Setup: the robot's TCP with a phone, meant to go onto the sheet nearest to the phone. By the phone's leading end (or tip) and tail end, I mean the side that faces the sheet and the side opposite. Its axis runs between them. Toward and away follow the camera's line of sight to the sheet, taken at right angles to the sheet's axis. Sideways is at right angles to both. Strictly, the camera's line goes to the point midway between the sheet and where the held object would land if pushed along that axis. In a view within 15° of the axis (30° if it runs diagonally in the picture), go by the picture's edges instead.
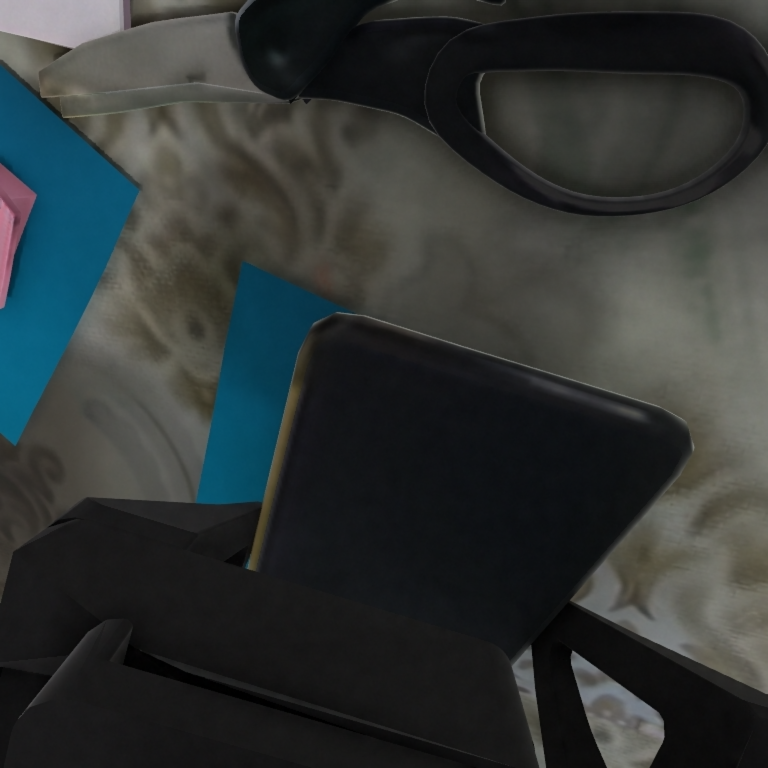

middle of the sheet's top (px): (326, 499)
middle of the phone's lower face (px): (396, 586)
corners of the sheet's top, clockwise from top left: (240, 259), (548, 400), (391, 680), (180, 564)
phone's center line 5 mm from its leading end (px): (394, 601)
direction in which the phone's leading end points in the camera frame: [0.14, -0.55, 0.82]
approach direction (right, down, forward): [0.32, -0.41, 0.85]
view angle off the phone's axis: 53 degrees
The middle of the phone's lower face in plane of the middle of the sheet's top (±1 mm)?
no
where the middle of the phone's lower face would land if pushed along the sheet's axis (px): (431, 506)
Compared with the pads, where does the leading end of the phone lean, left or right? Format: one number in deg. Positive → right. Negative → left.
1
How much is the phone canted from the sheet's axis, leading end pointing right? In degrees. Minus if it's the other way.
-13
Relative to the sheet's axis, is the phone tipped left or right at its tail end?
right
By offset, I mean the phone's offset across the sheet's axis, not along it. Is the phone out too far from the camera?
No
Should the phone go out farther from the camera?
Yes
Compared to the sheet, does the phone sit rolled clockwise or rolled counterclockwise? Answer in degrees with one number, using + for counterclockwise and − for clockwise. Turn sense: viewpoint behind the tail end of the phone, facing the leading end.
1
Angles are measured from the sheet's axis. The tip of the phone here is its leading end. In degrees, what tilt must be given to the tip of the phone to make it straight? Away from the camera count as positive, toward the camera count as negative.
+3°
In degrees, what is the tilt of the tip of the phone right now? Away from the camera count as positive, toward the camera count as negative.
-3°
